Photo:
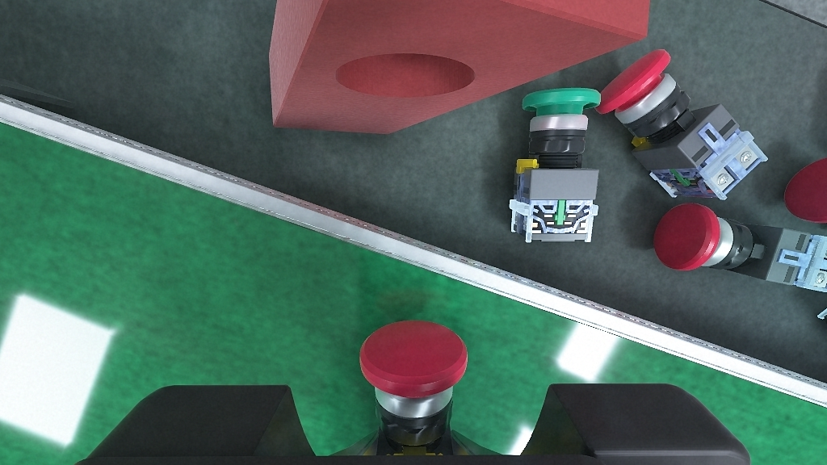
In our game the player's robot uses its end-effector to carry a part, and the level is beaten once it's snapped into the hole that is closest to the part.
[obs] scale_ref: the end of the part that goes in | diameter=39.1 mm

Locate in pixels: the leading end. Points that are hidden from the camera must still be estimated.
[413, 340]
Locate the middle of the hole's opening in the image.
[405, 79]
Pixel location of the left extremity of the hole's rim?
[336, 79]
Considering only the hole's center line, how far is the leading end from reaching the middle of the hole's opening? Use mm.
86.6 mm
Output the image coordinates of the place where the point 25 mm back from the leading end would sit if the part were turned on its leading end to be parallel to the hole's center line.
[413, 404]
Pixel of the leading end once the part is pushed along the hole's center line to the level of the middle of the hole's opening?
[412, 91]
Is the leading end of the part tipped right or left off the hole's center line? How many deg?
0°
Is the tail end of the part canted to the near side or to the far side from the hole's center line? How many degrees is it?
7° to the far side
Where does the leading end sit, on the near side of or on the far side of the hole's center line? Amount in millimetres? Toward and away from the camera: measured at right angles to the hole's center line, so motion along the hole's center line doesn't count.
12.7 mm to the far side
